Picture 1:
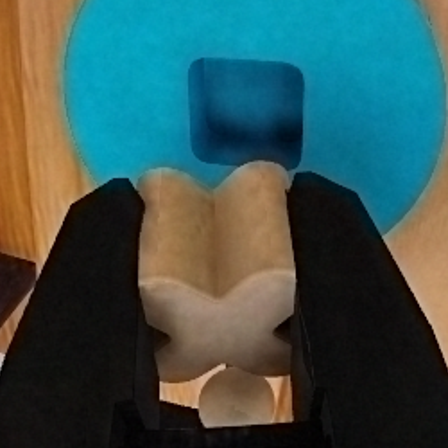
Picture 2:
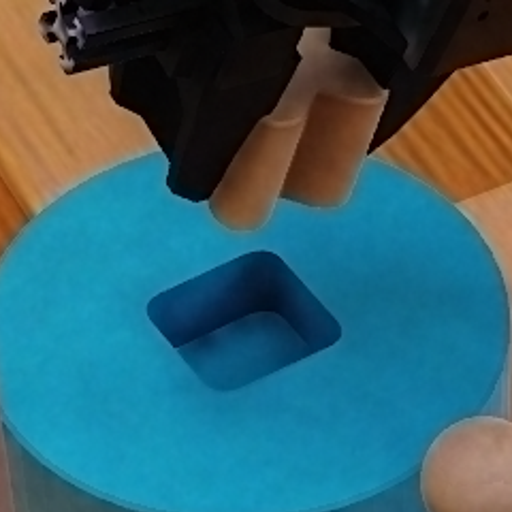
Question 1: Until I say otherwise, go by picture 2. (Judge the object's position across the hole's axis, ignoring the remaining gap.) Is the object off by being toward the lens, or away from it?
Toward the lens, 2 mm.
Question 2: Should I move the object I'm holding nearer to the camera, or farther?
I should move it farther.
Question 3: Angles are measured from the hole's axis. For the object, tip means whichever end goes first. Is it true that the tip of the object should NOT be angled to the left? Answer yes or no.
yes
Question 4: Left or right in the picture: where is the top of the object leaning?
Right
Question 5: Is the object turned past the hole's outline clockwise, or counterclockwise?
counterclockwise
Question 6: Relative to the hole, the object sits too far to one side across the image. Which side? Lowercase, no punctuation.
right
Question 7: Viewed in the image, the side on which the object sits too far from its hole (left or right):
Right
